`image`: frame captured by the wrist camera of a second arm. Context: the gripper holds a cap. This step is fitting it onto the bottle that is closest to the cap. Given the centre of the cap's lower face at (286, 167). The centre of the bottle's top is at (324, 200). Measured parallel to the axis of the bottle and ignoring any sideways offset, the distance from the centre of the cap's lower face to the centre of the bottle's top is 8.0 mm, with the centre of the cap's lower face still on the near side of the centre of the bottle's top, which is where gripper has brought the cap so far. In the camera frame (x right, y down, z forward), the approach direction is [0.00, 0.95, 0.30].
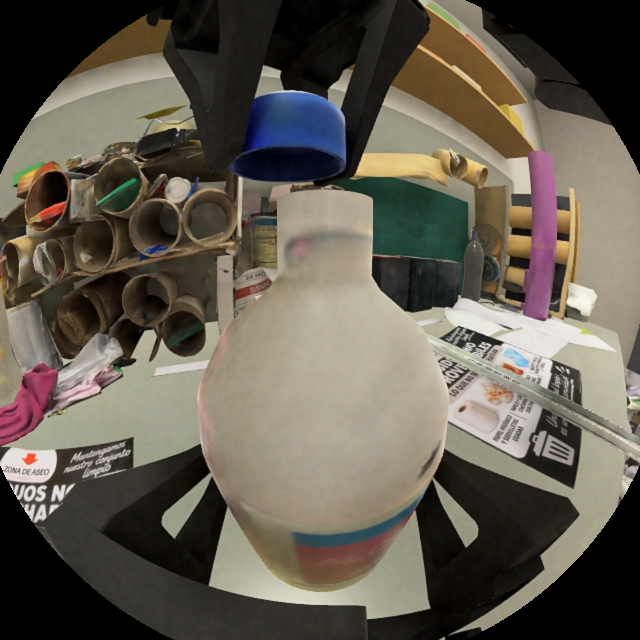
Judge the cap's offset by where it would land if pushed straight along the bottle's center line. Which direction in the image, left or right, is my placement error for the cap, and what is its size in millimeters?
Left, 9.5 mm

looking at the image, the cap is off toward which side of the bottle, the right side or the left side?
the left side
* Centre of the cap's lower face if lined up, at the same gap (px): (324, 171)
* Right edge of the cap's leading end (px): (345, 168)
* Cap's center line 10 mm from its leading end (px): (288, 133)

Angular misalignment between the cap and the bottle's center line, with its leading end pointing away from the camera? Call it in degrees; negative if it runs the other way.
-1

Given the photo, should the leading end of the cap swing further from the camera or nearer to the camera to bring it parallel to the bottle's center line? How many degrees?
1° further
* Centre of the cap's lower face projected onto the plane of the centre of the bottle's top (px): (286, 197)
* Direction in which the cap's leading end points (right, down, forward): [-0.01, 0.96, 0.28]
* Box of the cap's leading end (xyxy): [228, 144, 345, 182]
